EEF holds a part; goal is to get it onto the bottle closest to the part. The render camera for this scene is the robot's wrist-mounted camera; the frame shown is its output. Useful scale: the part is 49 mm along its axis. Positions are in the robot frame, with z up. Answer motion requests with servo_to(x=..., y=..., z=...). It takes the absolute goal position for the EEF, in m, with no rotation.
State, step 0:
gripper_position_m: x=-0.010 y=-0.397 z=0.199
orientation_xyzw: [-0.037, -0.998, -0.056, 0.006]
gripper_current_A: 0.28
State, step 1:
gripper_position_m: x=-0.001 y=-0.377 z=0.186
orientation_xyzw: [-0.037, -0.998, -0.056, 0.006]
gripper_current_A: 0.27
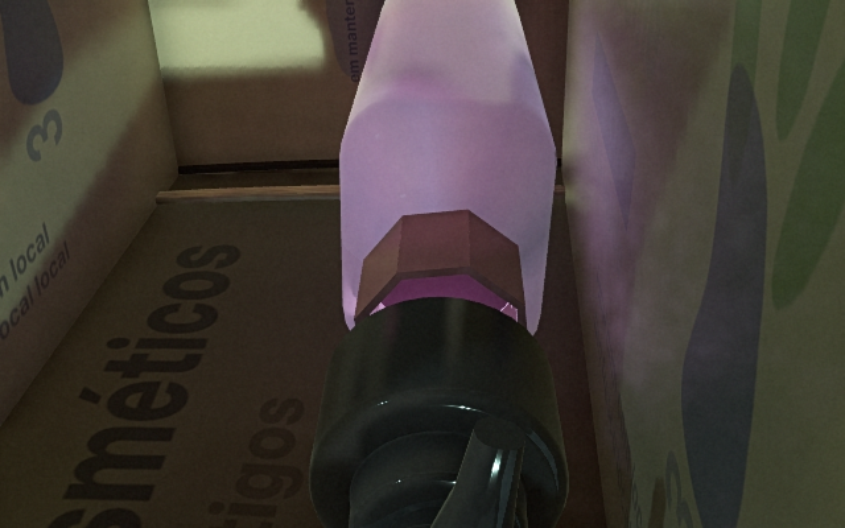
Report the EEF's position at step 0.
x=-0.010 y=-0.397 z=0.199
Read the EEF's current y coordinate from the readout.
-0.377
